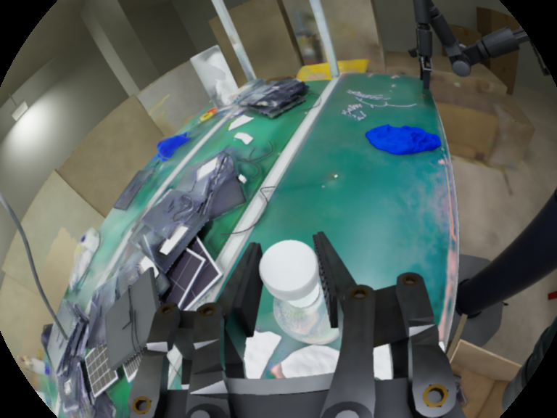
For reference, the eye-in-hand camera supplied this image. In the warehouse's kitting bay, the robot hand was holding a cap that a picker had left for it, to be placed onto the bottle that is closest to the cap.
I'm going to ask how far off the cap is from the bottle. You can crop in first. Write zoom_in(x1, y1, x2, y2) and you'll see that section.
zoom_in(240, 220, 360, 340)
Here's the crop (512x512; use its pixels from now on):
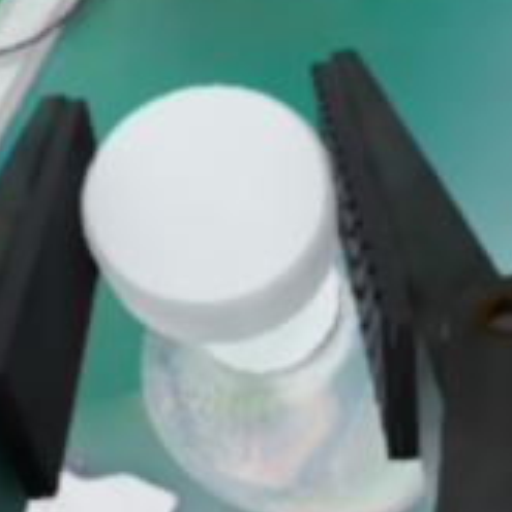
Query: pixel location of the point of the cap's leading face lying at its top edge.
(216, 130)
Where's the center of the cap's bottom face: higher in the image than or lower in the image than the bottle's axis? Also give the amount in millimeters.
lower, 2.3 mm
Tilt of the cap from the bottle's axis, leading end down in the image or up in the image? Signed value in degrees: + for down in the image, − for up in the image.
1
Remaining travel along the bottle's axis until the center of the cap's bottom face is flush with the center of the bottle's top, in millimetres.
46.4 mm
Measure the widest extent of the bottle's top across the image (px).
151 px
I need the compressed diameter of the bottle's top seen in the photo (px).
138 px
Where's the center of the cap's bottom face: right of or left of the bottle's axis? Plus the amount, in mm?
right, 3.2 mm
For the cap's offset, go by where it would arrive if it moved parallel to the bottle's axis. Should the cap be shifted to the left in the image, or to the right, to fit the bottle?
It should be shifted to the left.
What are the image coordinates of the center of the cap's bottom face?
(219, 233)
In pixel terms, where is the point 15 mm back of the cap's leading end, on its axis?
(206, 195)
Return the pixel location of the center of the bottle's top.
(263, 299)
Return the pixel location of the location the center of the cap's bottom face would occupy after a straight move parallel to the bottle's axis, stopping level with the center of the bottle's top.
(279, 308)
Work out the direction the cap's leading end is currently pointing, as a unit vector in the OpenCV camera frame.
[0.17, 0.62, 0.76]
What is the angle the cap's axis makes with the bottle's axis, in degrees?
8 degrees
